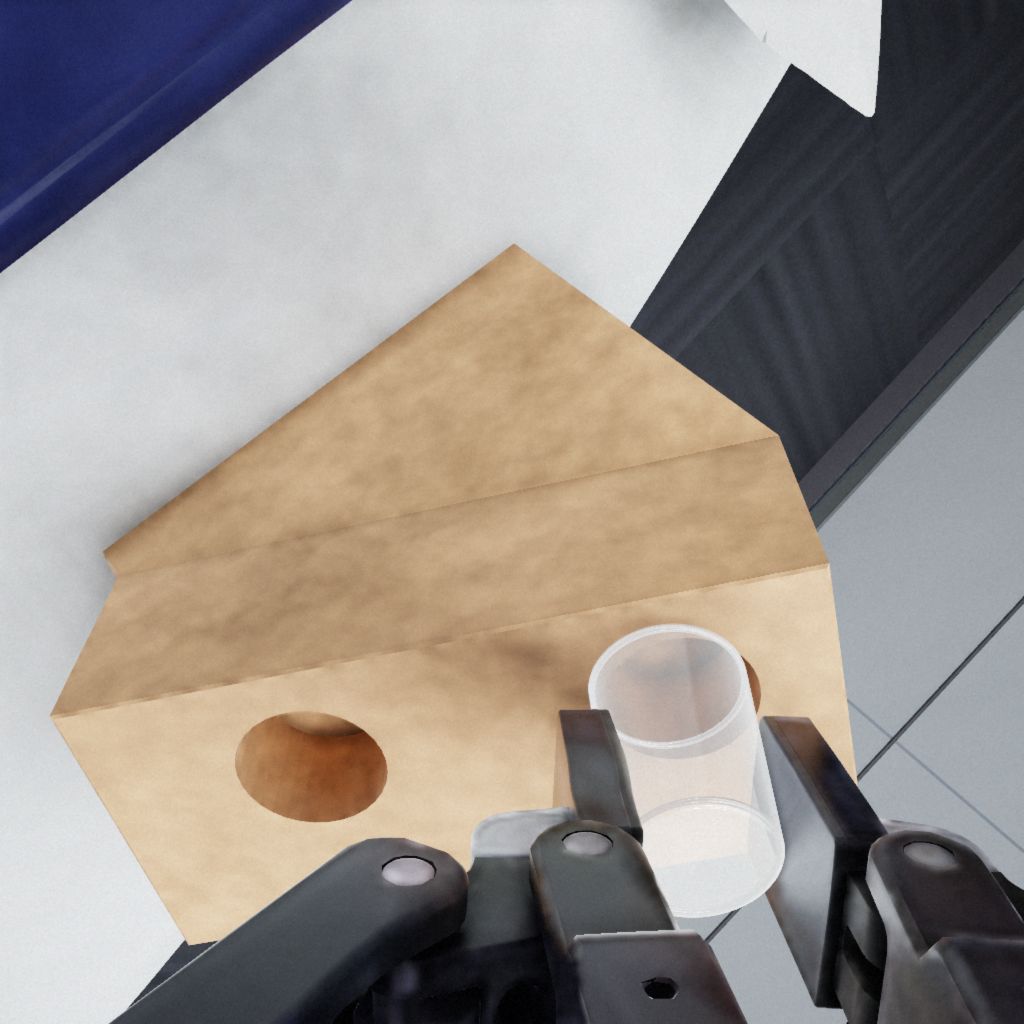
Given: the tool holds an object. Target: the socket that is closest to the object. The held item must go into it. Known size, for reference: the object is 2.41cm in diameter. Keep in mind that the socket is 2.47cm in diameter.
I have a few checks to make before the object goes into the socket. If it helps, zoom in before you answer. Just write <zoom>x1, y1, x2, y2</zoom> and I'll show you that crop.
<zoom>420, 440, 910, 930</zoom>
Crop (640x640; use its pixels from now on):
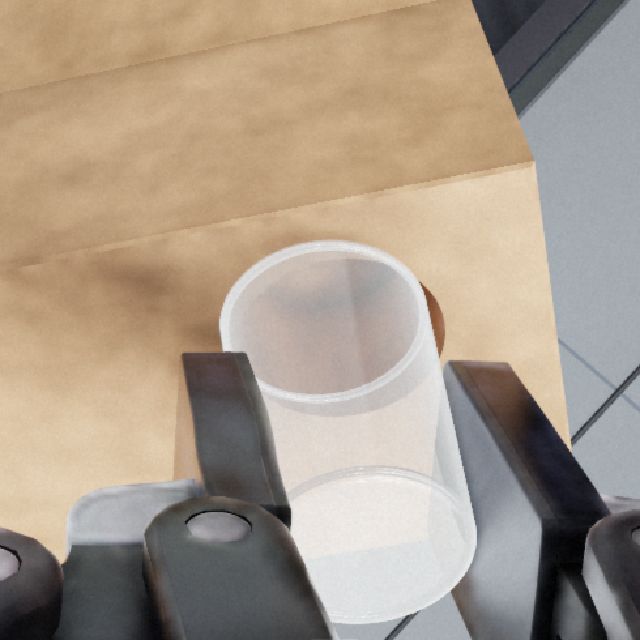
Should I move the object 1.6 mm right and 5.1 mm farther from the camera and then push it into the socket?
Yes. It's already straight, so go ahead.
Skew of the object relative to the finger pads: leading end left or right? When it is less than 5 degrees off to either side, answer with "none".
none
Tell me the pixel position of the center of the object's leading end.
[323, 322]
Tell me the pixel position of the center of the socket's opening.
[340, 340]
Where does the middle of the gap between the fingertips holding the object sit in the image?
[336, 437]
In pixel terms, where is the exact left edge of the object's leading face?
[221, 338]
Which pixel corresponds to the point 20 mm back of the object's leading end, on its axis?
[346, 446]
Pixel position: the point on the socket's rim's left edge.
[238, 356]
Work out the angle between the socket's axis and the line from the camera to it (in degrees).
41.9
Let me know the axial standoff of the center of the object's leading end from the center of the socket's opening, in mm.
2.2
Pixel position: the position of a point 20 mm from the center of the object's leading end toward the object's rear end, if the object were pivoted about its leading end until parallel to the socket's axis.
[344, 447]
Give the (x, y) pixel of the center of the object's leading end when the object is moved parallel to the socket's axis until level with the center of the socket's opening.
[321, 309]
